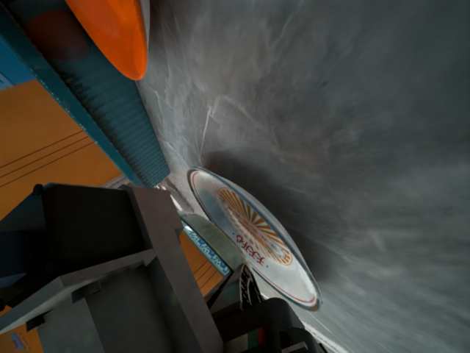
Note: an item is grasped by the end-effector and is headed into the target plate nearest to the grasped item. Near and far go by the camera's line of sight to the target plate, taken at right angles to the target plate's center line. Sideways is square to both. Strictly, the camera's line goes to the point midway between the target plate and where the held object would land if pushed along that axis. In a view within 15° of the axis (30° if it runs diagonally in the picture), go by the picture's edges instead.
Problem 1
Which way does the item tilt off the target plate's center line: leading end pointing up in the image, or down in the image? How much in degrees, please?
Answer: Up, 3.2 degrees
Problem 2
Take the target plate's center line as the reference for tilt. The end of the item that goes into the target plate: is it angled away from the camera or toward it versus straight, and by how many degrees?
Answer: Away from the camera, 2.2°
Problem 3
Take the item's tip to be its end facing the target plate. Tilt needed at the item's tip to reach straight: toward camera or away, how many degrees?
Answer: Toward, 2.2°
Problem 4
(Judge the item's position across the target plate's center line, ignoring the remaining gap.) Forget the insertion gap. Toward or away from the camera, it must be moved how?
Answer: Toward the camera
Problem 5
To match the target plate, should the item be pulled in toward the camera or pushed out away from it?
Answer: Pulled in
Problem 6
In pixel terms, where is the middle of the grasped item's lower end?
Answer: [224, 241]
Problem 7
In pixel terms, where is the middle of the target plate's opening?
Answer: [239, 237]
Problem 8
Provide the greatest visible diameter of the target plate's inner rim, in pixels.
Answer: 186 px
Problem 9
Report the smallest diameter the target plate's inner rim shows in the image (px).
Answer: 41 px
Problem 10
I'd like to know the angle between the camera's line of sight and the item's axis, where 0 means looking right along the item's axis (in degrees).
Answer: 79.9 degrees
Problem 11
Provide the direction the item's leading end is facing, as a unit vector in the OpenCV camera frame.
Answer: [0.67, -0.60, 0.45]
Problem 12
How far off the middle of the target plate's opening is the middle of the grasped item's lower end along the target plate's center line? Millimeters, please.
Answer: 9.6 mm
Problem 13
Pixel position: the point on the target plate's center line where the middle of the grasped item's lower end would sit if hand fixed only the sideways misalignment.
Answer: [232, 243]
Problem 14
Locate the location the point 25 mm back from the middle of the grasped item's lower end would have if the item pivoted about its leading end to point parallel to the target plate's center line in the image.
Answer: [209, 257]
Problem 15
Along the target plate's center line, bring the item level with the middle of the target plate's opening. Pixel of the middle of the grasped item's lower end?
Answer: [230, 236]
